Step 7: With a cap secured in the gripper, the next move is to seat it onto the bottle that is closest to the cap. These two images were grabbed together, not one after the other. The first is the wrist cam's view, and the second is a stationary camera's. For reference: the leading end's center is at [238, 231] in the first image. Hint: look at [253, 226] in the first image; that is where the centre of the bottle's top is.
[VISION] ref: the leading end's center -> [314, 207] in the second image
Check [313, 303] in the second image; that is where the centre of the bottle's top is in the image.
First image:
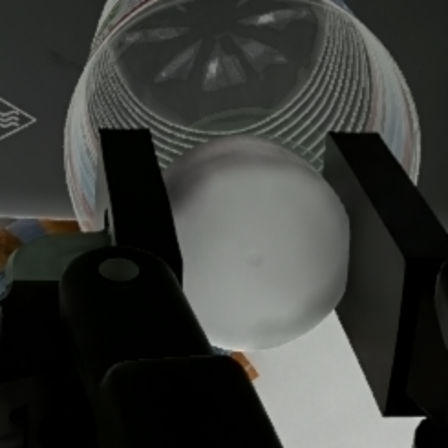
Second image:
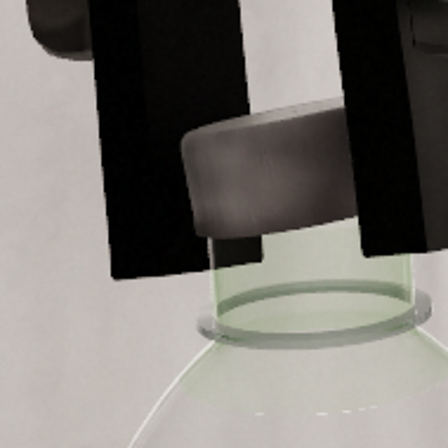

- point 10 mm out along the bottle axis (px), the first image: [257, 251]
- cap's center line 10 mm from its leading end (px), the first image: [252, 254]
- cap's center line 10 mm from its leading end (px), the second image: [297, 121]
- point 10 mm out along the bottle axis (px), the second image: [309, 220]
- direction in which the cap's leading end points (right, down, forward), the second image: [0.19, 0.98, 0.05]
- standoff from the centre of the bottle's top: 12 mm
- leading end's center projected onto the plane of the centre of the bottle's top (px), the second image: [320, 313]
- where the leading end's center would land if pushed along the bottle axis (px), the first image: [234, 201]

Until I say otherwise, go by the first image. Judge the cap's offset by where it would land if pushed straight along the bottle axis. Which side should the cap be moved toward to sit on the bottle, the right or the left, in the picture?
right

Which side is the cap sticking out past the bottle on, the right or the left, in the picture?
left

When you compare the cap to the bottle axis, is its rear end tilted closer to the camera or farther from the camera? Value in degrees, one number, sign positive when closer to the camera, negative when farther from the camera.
1

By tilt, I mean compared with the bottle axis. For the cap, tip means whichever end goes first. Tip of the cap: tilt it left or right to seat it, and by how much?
Right by 8°

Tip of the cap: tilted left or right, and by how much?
Left by 8°

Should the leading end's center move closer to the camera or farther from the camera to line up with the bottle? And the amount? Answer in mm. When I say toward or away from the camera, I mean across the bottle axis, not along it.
4 mm farther

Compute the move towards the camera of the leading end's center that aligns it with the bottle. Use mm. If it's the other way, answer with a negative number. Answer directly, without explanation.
-4
